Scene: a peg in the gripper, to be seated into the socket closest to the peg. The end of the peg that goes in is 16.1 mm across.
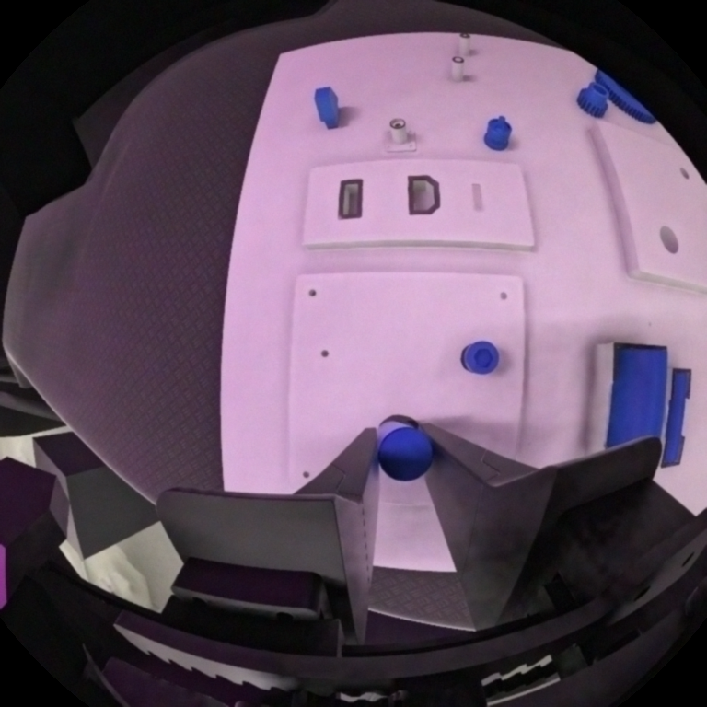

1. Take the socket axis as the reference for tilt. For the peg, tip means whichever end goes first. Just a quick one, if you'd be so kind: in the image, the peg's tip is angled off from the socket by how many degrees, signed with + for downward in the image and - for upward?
+9°

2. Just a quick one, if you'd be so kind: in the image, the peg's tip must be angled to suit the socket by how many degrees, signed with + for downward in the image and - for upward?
-9°

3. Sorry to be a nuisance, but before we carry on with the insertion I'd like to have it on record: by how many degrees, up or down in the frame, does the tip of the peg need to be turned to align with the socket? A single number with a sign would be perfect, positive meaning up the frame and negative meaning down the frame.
+9°

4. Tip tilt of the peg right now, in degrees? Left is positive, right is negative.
+10°

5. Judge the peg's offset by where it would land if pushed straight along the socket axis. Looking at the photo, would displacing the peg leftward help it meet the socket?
No

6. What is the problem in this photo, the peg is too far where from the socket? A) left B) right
A
